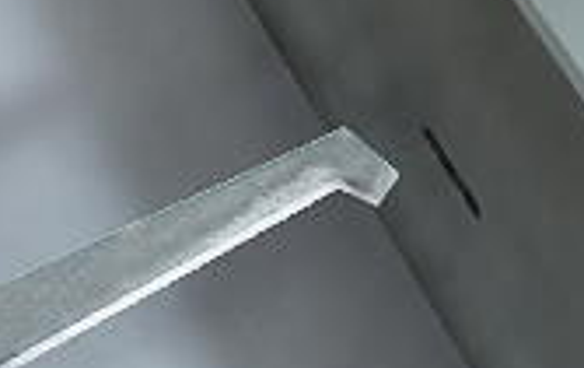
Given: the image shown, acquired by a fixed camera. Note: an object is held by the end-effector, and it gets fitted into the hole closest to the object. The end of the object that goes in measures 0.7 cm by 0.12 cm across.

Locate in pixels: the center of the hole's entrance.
(449, 168)

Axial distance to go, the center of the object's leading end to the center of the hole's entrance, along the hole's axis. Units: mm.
2.3 mm

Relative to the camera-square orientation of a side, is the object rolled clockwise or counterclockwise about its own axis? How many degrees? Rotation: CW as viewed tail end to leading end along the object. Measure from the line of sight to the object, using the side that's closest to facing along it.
27 deg counterclockwise

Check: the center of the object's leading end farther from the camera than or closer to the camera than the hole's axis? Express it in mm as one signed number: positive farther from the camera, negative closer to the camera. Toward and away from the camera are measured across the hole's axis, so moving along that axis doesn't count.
6.9

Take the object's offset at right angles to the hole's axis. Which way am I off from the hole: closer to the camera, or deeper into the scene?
Deeper into the scene.

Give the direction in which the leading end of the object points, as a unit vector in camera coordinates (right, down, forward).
[0.86, -0.43, 0.28]

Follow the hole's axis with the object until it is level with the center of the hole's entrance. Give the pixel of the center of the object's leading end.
(410, 136)

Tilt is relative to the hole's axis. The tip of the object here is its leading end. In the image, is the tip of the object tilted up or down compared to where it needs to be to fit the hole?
up

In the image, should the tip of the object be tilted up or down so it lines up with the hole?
down

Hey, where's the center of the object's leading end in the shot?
(382, 151)

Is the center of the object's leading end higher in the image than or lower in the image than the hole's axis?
Higher

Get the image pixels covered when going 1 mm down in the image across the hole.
14.9

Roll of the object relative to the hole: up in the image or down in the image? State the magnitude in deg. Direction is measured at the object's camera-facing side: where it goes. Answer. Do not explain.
0 deg

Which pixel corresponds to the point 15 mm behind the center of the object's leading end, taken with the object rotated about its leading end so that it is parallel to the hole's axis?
(192, 247)

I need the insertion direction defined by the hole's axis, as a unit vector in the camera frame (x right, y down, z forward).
[0.87, -0.40, 0.28]
